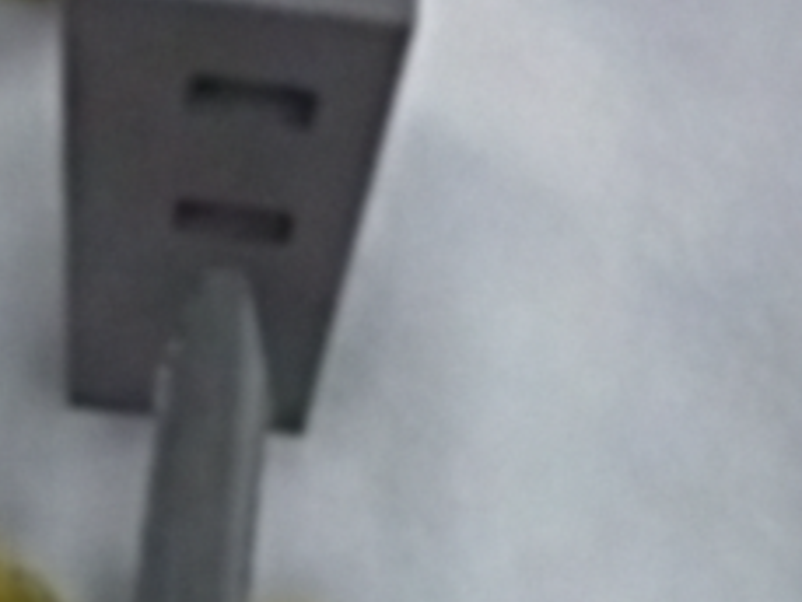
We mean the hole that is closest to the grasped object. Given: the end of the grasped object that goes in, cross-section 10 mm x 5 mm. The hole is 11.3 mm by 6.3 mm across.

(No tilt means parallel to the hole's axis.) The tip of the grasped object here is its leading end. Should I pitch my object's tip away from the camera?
No.
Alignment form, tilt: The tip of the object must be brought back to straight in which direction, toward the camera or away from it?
The tip must be brought back 3° toward the camera.
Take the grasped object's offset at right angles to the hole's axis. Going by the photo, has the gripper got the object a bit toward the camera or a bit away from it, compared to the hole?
A bit away from the camera, 3.9 mm.
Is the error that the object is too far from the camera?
Yes
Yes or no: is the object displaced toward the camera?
No
